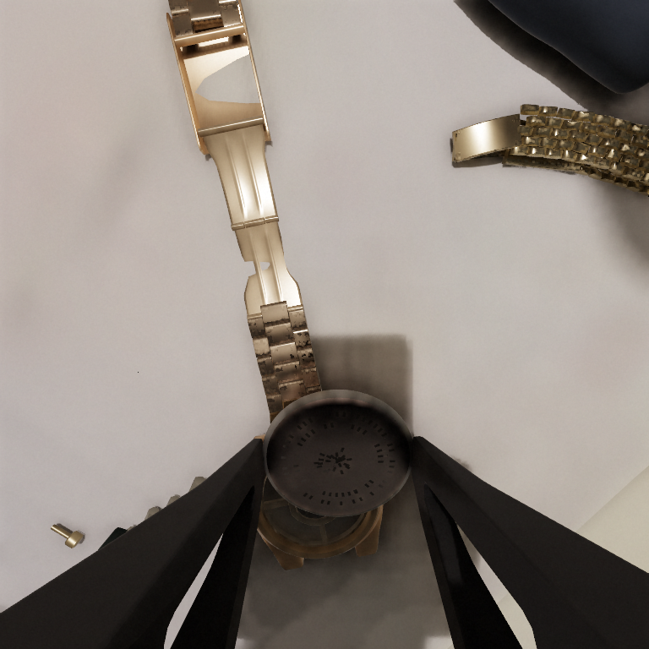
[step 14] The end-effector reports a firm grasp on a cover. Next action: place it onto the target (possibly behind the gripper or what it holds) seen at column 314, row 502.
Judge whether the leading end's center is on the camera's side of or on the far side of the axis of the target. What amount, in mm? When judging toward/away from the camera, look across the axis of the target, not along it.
25.5 mm to the camera's side

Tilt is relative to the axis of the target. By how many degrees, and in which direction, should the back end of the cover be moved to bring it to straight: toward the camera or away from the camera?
9.4°, toward the camera

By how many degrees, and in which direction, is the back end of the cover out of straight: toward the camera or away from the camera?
9.4°, away from the camera

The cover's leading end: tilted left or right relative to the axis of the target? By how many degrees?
0.7° right

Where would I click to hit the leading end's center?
(337, 455)

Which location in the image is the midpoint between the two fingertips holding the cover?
(337, 451)

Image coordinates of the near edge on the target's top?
(313, 440)

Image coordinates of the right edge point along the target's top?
(380, 501)

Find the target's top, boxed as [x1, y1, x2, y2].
[249, 442, 379, 559]

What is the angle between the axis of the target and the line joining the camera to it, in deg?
37.9

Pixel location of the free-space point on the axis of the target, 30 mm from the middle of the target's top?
(311, 574)

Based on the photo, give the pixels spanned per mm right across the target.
2.6

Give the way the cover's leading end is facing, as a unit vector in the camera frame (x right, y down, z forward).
[0.01, -0.30, 0.95]

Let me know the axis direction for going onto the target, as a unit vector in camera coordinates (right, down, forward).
[0.00, -0.14, 0.99]

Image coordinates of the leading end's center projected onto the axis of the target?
(313, 521)

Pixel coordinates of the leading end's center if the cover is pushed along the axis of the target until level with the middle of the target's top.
(336, 441)
